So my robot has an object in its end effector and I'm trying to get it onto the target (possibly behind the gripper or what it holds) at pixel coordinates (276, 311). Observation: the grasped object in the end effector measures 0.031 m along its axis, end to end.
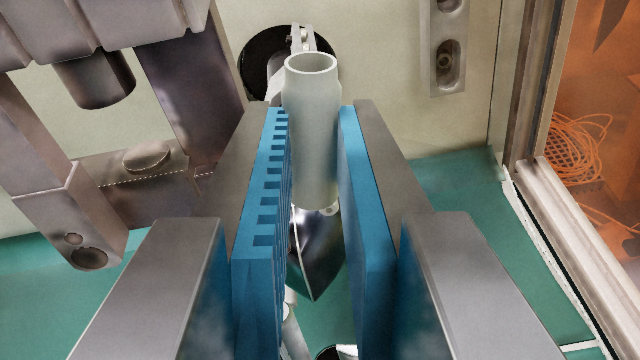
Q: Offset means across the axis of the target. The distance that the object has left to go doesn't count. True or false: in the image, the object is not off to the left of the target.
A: True

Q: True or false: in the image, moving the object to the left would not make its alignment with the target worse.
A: True

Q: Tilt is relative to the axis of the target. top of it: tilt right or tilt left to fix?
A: left

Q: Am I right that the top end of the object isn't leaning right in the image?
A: No

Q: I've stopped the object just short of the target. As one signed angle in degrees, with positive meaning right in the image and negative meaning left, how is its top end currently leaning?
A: 10°

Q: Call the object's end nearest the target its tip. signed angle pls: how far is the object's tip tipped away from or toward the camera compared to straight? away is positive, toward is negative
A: -2°

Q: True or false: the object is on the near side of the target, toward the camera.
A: False

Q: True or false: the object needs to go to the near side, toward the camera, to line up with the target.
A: True

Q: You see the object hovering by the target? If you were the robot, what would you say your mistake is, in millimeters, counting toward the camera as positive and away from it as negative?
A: -6.4 mm
